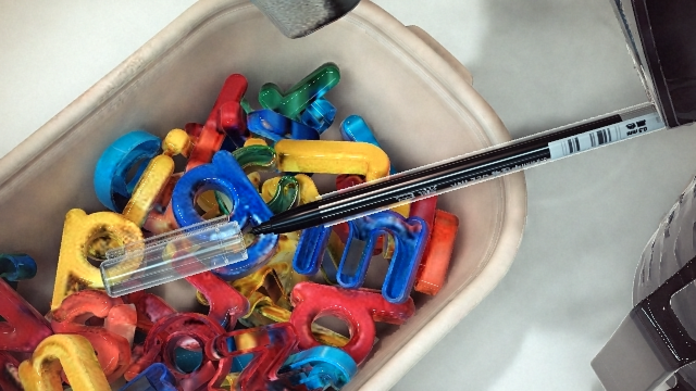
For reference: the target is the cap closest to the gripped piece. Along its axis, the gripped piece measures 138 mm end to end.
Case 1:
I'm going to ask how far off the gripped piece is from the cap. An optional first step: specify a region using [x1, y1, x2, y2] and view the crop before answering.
[190, 150, 370, 330]
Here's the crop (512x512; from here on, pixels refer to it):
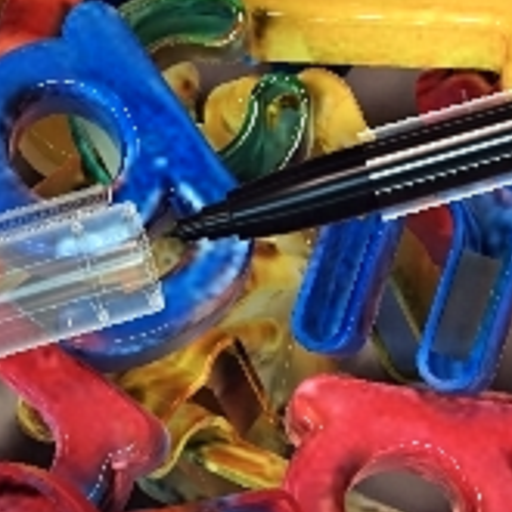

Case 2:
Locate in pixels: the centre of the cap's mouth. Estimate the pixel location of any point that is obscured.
(147, 254)

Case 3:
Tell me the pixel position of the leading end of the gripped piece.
(157, 238)

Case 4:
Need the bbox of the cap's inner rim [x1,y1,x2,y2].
[134, 211, 160, 297]

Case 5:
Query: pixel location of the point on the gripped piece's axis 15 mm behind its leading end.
(319, 191)

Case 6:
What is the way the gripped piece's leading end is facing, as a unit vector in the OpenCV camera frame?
[-0.96, 0.28, -0.03]

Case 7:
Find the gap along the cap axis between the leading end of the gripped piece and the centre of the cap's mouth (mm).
1.6

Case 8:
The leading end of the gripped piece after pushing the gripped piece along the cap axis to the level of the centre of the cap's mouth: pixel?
(140, 243)

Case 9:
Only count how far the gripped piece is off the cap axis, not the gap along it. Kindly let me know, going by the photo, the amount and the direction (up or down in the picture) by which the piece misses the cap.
Up, 1.2 mm

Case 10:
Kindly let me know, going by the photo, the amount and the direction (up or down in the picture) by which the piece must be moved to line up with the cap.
Down, 1.2 mm

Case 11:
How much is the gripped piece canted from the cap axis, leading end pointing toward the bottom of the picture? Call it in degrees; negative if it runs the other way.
0

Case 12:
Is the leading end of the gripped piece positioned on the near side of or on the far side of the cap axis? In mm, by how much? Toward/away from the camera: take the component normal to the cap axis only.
Unclear from this view: somewhere between 14.0 mm to the near side and 2.0 mm to the far side. I'd look again from closer, or from another side.

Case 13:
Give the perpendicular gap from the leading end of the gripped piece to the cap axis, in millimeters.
4.4
